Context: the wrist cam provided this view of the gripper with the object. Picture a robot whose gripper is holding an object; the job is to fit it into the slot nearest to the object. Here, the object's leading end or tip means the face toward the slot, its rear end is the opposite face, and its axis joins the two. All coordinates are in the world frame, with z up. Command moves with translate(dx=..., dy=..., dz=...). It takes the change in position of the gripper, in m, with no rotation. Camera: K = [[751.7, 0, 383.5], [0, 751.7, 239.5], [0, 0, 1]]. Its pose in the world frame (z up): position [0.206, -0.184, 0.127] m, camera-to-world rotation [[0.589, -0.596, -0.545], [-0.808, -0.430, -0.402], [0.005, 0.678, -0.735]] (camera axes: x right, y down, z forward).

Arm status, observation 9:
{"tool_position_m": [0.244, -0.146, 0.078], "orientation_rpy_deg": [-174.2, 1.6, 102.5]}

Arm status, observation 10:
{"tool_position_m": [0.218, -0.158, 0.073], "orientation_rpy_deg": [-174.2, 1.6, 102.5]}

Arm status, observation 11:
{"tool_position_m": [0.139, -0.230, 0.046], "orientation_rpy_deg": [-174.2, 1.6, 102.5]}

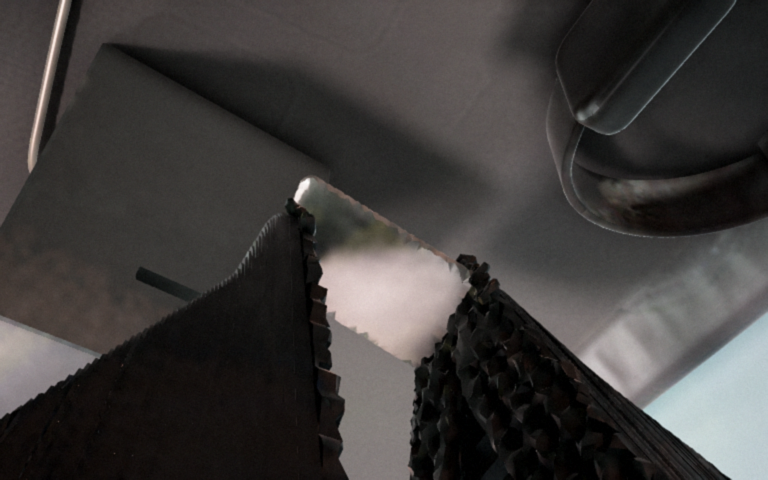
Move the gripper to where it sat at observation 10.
translate(dx=0.079, dy=0.072, dz=0.027)
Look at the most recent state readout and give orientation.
[-174.2, 1.6, 102.5]
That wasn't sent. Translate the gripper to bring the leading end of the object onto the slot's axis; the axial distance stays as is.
translate(dx=0.000, dy=0.010, dz=-0.022)
